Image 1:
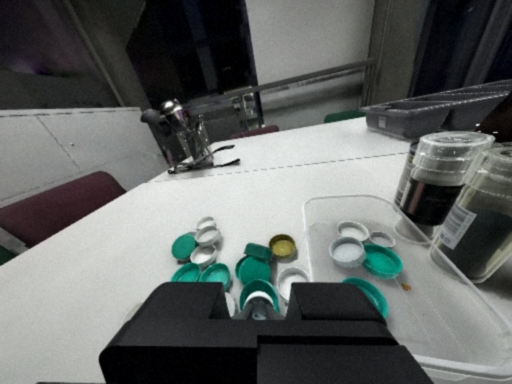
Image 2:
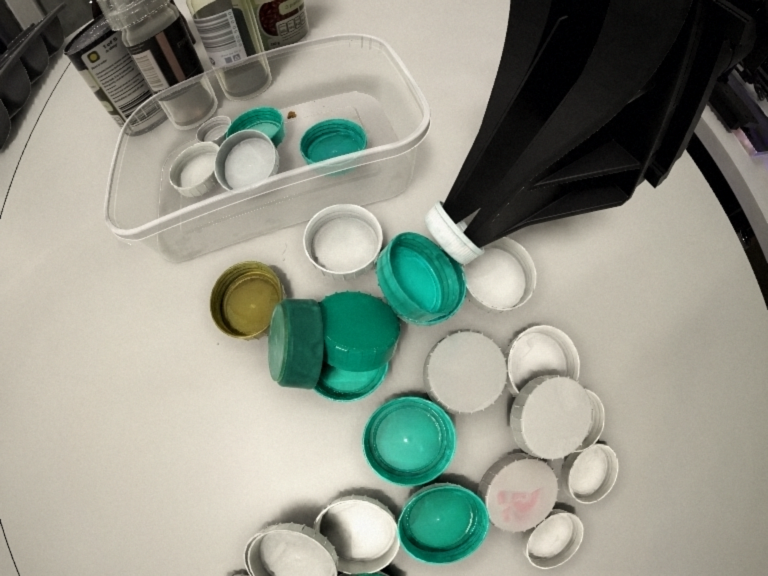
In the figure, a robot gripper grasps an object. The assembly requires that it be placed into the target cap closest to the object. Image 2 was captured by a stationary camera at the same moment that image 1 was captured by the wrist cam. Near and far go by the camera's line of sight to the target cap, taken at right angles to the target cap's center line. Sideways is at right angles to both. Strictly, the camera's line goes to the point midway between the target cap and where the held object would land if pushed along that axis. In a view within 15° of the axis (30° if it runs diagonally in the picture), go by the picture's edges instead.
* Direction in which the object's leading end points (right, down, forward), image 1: [0.05, 0.11, 0.99]
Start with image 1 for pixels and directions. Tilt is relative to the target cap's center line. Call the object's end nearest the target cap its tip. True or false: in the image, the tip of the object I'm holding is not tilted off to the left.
False
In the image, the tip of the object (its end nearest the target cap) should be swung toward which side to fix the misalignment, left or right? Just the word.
right
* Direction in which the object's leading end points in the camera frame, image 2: [-0.68, 0.61, 0.41]
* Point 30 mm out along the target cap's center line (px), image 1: [248, 312]
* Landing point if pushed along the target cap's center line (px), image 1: [263, 300]
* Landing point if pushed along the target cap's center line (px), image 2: [419, 259]
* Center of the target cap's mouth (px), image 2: [426, 271]
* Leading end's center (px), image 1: [259, 305]
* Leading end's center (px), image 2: [444, 241]
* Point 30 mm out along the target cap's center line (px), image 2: [477, 237]
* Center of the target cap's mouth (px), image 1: [257, 302]
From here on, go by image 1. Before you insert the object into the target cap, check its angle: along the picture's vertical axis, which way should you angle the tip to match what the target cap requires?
Down
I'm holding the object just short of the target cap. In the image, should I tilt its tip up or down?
Down
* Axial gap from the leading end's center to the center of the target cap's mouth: 16.1 mm
